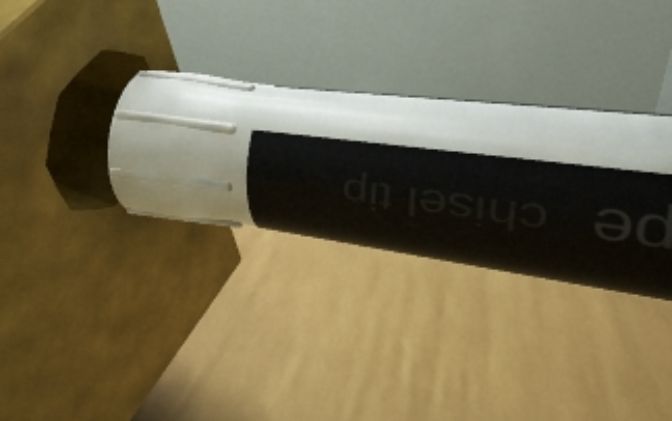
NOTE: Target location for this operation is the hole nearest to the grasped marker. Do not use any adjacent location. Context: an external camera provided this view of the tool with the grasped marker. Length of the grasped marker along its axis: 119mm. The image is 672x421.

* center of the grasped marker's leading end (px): (143,140)
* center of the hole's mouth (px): (108,131)
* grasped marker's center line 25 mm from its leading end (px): (332,164)
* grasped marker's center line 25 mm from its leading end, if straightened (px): (314,195)
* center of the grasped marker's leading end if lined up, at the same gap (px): (144,143)
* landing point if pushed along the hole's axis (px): (106,129)
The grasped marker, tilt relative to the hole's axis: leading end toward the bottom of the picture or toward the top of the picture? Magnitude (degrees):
down, 9°
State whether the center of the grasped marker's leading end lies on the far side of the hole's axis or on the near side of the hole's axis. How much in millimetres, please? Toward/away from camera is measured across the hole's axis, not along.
near side, 0.5 mm
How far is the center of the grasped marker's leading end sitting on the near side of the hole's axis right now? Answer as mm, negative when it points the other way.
0.5
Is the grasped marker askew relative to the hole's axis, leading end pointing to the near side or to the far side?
near side
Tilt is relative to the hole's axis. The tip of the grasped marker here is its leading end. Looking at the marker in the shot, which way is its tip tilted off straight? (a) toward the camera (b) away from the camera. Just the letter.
a
